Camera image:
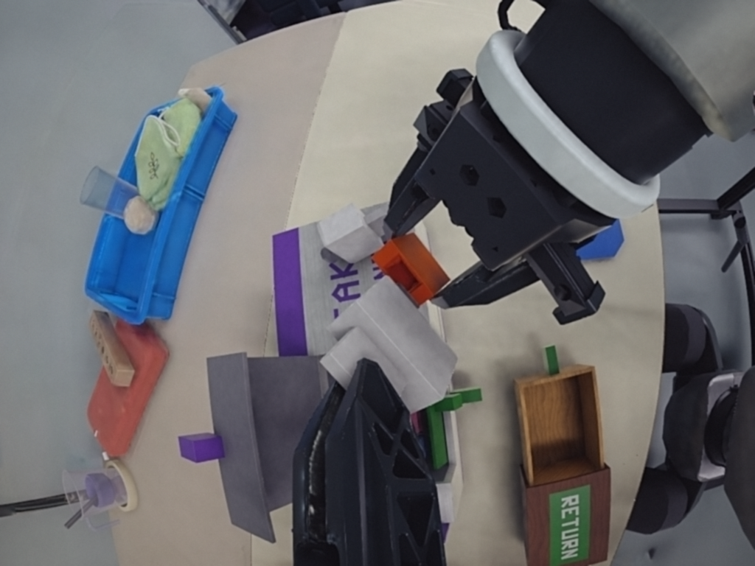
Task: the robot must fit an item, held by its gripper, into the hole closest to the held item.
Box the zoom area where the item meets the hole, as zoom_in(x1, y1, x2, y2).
zoom_in(320, 200, 480, 360)
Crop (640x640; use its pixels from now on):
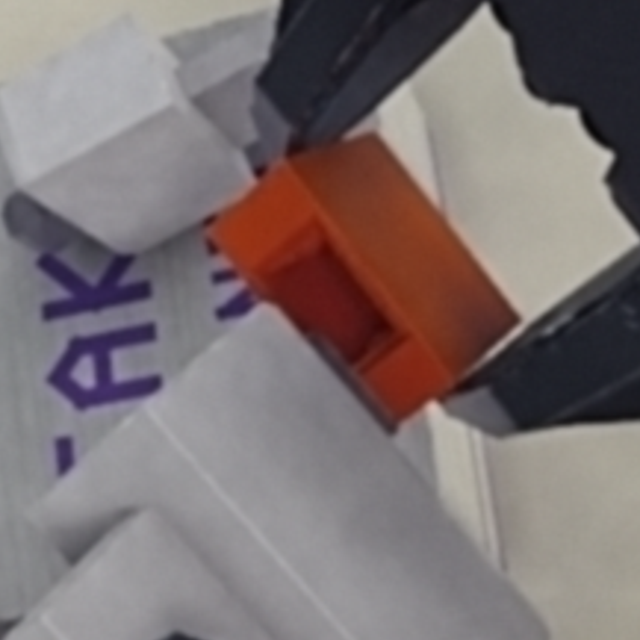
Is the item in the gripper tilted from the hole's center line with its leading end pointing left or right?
Left
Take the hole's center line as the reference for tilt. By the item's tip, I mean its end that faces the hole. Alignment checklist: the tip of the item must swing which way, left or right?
right
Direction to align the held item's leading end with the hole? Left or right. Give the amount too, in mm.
5.3 mm left
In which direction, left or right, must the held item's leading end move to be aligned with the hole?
Left
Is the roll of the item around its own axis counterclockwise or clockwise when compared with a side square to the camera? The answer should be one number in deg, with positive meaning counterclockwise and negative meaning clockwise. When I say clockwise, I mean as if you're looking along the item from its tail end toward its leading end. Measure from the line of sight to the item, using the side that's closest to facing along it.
-11
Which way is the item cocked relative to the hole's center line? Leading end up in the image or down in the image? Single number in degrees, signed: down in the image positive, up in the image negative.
-4
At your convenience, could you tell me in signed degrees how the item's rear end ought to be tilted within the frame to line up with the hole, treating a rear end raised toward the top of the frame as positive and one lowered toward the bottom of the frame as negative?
+4°
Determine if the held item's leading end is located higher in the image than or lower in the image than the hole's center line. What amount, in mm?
6.9 mm lower
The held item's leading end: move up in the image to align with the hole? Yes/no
Yes
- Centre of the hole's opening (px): (327, 303)
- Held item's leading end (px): (341, 388)
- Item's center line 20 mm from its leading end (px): (275, 469)
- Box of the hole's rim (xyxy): [255, 221, 402, 383]
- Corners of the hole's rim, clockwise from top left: (255, 273), (313, 221), (402, 334), (340, 383)
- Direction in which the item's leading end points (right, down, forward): [0.39, -0.36, 0.85]
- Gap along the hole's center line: 7.4 mm
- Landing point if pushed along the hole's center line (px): (368, 368)
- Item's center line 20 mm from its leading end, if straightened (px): (258, 452)
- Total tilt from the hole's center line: 7°
